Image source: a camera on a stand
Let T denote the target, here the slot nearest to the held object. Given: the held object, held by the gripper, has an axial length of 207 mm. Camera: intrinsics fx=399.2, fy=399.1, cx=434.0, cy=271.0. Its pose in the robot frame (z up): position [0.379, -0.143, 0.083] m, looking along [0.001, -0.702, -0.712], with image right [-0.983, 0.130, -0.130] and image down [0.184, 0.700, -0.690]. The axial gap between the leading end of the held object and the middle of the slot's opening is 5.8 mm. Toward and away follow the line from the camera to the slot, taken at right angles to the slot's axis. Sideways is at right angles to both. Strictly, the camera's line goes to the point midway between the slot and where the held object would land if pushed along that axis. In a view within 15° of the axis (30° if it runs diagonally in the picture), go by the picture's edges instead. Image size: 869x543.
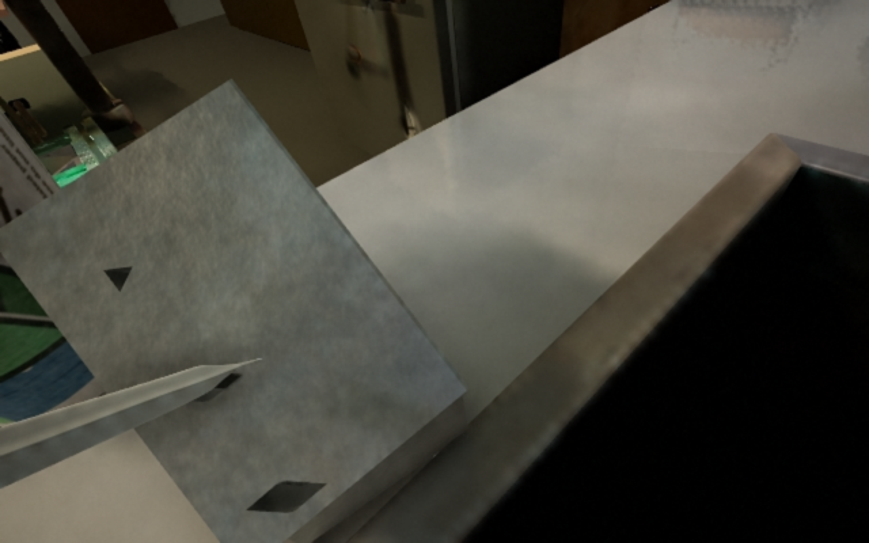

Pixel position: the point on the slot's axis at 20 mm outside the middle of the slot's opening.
(128, 416)
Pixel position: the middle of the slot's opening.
(202, 386)
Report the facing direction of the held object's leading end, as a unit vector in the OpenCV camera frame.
[-0.07, 0.08, 0.99]
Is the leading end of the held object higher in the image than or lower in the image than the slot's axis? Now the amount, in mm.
higher, 1.2 mm
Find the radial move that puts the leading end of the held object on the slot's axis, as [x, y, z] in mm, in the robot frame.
[6.7, 2.4, -1.1]
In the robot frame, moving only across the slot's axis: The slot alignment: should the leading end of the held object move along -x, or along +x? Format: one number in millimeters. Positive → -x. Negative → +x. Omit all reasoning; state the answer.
-6.7
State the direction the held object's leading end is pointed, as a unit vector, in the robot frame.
[0.09, -0.65, -0.75]
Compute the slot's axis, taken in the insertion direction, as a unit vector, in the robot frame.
[0.10, -0.65, -0.75]
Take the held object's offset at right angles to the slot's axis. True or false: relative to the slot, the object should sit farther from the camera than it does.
True
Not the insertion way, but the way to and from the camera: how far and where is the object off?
7.1 mm too close to the camera
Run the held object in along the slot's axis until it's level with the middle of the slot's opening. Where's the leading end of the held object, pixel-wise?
(237, 365)
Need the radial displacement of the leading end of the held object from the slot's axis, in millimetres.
7.2 mm
